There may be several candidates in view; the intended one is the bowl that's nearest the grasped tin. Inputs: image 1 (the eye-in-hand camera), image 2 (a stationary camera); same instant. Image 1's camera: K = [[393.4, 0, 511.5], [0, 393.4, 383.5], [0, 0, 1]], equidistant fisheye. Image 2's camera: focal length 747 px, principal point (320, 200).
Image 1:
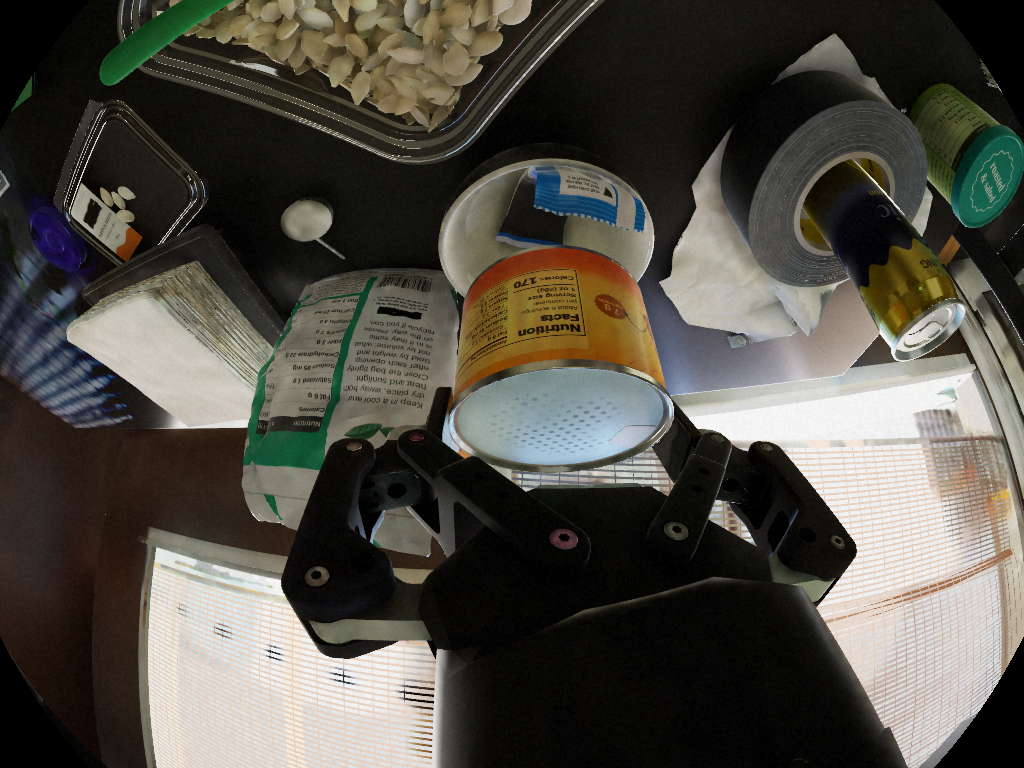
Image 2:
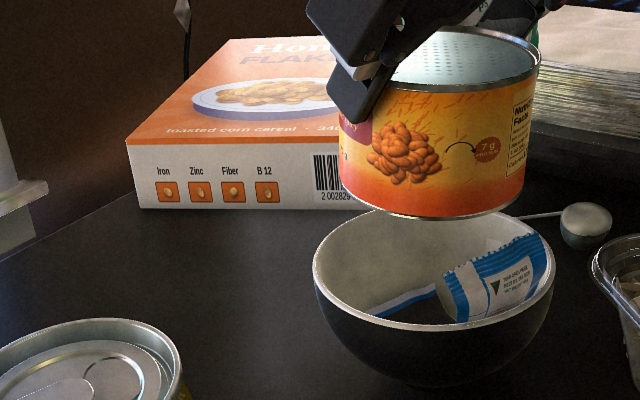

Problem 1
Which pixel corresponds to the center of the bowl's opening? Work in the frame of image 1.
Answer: (548, 256)
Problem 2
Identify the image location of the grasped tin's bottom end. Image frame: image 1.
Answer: (553, 317)
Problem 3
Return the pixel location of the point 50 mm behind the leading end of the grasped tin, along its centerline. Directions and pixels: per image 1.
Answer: (560, 411)
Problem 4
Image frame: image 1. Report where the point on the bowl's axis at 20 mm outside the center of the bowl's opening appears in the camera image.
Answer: (551, 282)
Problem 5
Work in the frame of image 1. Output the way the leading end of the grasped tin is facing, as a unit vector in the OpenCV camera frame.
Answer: [0.01, -0.84, 0.55]
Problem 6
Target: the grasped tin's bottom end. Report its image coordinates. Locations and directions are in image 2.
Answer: (429, 176)
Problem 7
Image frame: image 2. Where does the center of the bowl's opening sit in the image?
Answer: (431, 255)
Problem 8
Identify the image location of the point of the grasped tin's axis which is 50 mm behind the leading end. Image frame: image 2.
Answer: (435, 72)
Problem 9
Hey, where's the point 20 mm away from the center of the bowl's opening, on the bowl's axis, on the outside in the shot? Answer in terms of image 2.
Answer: (430, 219)
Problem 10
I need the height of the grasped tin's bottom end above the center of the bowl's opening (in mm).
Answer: 42.6 mm
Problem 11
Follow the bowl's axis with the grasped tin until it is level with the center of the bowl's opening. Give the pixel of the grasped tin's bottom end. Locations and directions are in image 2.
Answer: (431, 255)
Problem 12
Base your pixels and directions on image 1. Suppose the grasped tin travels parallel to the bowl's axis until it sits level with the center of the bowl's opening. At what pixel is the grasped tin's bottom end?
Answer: (546, 256)
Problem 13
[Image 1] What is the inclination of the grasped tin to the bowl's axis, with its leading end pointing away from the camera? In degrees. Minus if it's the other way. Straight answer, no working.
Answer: 4
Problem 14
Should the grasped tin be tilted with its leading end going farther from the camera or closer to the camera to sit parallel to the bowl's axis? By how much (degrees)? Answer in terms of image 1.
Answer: closer, 4°
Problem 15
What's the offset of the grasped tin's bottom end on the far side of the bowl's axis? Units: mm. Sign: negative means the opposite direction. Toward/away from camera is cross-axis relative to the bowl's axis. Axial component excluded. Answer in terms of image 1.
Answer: 0.1
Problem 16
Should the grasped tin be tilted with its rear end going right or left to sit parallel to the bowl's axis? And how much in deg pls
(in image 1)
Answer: right, 1°
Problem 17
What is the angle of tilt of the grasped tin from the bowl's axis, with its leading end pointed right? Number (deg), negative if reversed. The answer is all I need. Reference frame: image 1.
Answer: 1
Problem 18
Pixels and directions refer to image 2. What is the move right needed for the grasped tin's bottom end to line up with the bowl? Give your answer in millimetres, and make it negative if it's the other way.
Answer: -0.2
